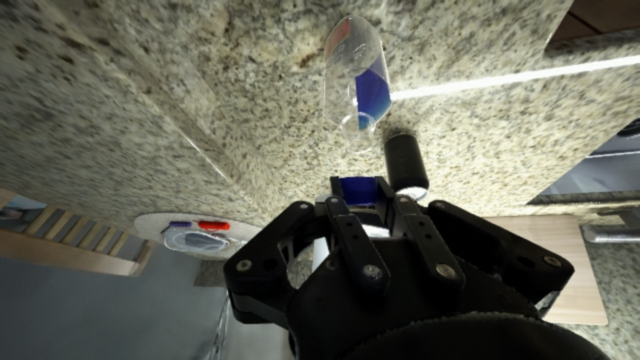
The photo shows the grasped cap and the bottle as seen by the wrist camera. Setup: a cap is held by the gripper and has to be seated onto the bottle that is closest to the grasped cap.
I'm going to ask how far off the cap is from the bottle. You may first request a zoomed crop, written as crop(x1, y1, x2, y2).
crop(290, 130, 400, 240)
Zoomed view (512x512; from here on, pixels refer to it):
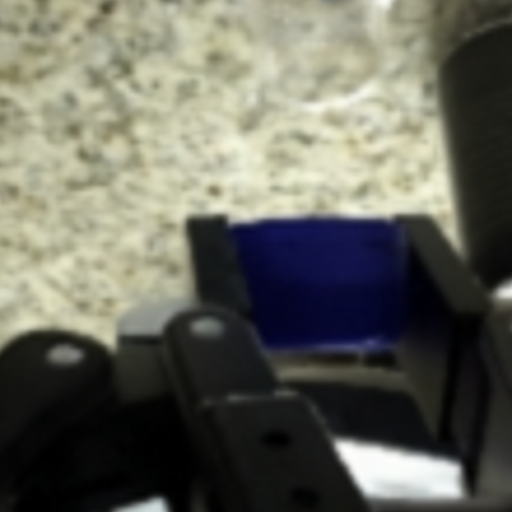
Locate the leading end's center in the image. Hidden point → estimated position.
[311, 228]
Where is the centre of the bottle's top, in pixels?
[320, 64]
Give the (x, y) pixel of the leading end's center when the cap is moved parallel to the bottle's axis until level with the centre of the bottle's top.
[302, 60]
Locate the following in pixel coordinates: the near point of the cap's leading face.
[307, 216]
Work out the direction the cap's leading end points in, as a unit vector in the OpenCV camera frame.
[0.00, -0.99, 0.12]
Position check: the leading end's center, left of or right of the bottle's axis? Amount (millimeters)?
Left, 3.3 mm
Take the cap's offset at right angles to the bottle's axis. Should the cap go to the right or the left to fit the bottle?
It should go to the right.
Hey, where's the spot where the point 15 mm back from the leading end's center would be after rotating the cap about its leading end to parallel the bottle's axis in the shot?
[316, 307]
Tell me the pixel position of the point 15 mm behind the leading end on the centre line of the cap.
[313, 319]
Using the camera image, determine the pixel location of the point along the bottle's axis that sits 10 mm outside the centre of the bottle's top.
[323, 105]
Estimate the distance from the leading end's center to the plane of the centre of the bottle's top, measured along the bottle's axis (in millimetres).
37.6 mm
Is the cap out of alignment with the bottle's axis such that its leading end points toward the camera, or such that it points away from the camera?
Toward
